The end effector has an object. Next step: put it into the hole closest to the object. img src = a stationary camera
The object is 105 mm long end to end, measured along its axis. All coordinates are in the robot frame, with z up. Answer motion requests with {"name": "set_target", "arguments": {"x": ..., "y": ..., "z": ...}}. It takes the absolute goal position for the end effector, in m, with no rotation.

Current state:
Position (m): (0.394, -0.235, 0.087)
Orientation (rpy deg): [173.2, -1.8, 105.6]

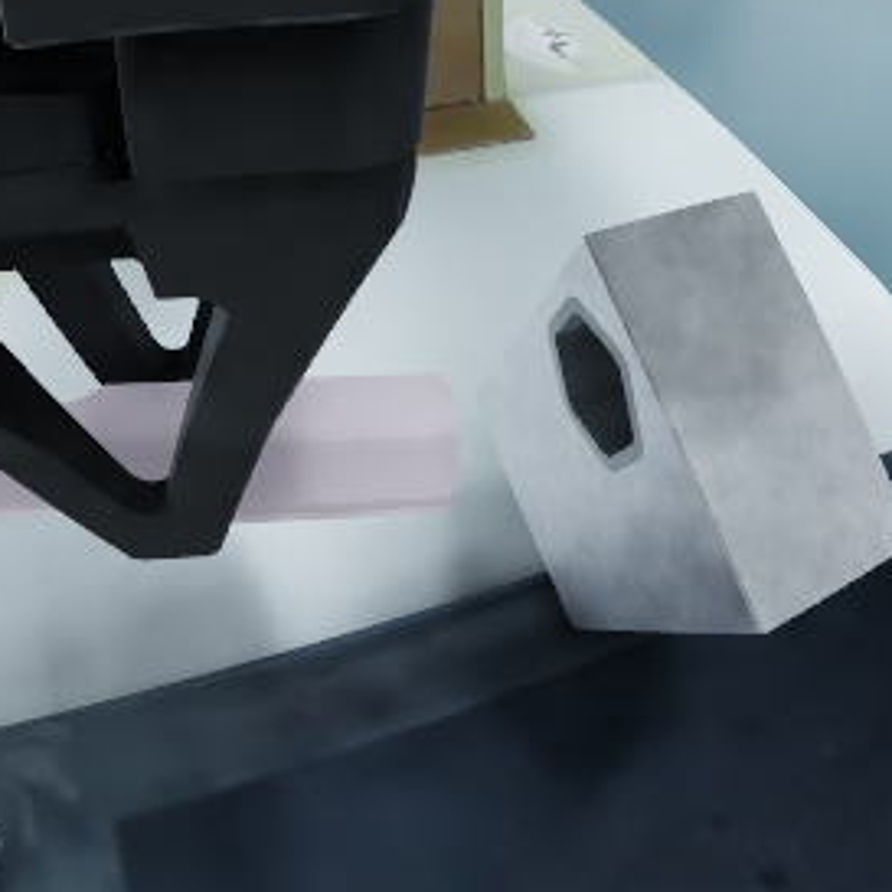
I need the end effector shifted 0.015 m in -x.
{"name": "set_target", "arguments": {"x": 0.379, "y": -0.235, "z": 0.087}}
